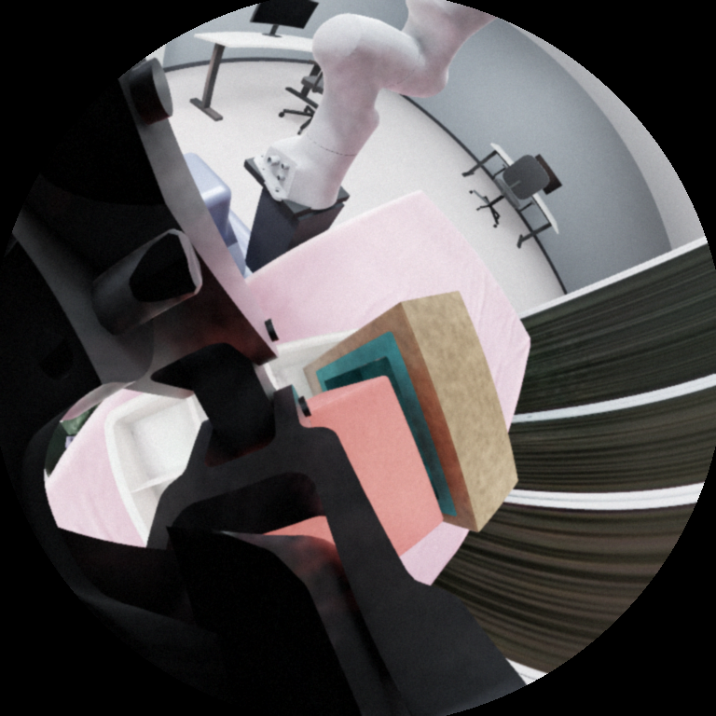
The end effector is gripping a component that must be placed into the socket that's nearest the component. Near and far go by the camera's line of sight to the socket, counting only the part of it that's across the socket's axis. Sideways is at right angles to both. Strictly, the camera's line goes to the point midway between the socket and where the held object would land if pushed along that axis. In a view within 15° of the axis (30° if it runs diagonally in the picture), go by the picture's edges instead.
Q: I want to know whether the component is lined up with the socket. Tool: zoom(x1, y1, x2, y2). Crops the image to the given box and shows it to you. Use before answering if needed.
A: zoom(260, 240, 600, 580)
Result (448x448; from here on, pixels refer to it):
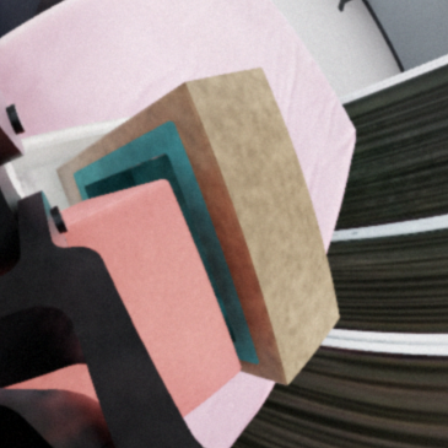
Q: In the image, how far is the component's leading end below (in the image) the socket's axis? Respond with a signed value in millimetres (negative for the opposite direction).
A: +7.9
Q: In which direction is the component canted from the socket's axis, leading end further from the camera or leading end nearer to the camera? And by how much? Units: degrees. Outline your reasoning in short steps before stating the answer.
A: Leading end at (154, 273)
10 mm back along its center line: (133, 286)
If it were straight, that would be at (133, 285)
The difference has a component of 0.7 px further from the camera
At about 1.05 px/mm, that's 0.7 / 1.05 = 0.7 mm
Its rear end leans asin(0.7 / 10) = 4° that way, so its leading end points nearer to the camera
So: 4° nearer
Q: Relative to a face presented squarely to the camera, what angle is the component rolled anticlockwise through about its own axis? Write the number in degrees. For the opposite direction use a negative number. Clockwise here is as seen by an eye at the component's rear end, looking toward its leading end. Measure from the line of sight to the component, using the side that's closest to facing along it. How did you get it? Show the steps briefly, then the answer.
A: Across its leading end, its midline runs from (119, 190) to (185, 343)
Square to the camera, that would run from (109, 198) to (201, 347)
So it's rolled about 20° clockwise
So: -20
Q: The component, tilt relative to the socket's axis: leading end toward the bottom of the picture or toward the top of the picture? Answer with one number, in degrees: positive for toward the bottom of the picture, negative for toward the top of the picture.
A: -1
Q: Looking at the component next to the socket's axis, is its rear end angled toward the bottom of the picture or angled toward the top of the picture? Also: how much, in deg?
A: 1° down
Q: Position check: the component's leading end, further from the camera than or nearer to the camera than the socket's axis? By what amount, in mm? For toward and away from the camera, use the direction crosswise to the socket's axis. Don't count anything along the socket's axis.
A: 7.8 mm nearer
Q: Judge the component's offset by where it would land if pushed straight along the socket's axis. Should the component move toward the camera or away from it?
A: away
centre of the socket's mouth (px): (147, 254)
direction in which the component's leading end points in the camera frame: [0.82, -0.33, 0.47]
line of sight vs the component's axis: 67°
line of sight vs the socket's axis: 63°
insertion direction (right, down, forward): [0.80, -0.29, 0.52]
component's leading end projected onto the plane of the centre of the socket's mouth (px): (165, 266)
